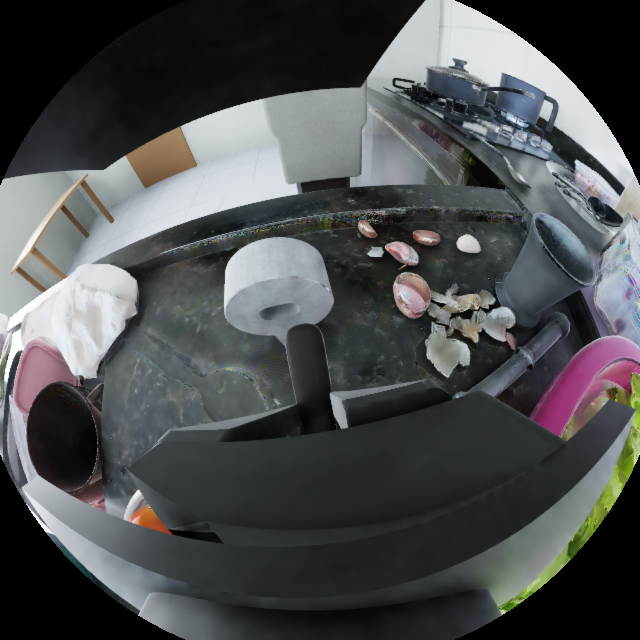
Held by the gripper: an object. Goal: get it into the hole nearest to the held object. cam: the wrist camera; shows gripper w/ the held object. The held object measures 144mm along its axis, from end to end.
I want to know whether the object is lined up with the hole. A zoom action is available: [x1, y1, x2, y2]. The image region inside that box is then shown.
[160, 220, 390, 450]
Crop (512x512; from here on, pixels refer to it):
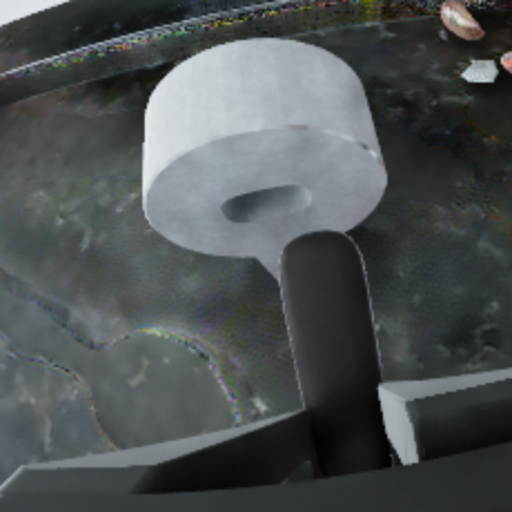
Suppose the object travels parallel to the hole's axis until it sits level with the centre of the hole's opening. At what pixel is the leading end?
(307, 192)
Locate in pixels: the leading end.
(315, 233)
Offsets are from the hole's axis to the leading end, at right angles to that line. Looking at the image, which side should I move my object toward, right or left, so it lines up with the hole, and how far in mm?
Left, 10.0 mm
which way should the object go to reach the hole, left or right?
left
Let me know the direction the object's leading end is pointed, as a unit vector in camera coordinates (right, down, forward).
[-0.18, -0.95, 0.24]
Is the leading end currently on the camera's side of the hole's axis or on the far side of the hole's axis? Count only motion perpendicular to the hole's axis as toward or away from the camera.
Camera's side
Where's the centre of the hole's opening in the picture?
(266, 204)
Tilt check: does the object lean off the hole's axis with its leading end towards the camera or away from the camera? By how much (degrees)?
Towards, 13 degrees
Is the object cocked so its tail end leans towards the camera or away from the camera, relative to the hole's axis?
Away
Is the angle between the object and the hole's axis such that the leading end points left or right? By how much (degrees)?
0 degrees
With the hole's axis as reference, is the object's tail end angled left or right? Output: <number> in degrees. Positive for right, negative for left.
0
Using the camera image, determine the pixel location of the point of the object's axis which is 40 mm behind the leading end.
(347, 411)
